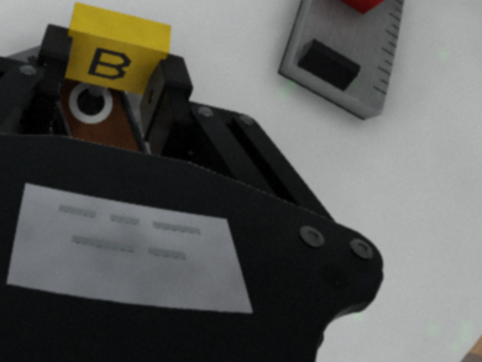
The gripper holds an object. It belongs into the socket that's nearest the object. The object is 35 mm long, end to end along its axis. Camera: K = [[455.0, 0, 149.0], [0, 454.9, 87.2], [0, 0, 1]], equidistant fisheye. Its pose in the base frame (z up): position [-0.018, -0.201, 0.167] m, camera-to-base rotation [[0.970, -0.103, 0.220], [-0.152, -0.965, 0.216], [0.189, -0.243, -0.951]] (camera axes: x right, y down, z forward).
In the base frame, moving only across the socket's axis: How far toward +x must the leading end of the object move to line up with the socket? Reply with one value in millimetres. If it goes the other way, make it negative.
-1.8
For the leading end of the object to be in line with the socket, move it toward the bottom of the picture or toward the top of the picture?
Down
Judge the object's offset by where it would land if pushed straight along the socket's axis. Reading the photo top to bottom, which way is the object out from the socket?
Toward the top
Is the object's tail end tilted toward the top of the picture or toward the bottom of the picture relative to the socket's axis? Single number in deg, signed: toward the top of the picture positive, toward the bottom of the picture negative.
14
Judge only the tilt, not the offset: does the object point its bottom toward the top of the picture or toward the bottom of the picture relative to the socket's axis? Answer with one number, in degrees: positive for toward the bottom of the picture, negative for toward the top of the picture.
14
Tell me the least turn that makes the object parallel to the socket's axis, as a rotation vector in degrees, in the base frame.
[13, -8, 0]
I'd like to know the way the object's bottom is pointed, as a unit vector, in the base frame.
[-0.15, -0.23, -0.96]
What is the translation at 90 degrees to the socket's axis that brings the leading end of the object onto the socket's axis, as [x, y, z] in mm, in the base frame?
[-1.8, -3.1, 0.0]
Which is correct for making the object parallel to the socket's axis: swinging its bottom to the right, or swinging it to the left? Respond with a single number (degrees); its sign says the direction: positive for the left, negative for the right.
-6
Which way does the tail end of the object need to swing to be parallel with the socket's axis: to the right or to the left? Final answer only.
Left
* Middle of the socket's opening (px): (90, 102)
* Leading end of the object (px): (95, 90)
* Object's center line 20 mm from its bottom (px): (109, 57)
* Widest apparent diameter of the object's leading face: 16 px
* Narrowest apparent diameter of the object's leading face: 14 px
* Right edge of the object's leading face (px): (103, 91)
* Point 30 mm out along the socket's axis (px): (98, 77)
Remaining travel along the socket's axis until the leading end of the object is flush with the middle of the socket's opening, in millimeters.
Unclear when looking along the axis: probably 0 to 4 mm. A look from the side would settle it.
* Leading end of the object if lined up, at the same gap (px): (91, 100)
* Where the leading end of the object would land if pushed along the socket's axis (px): (95, 92)
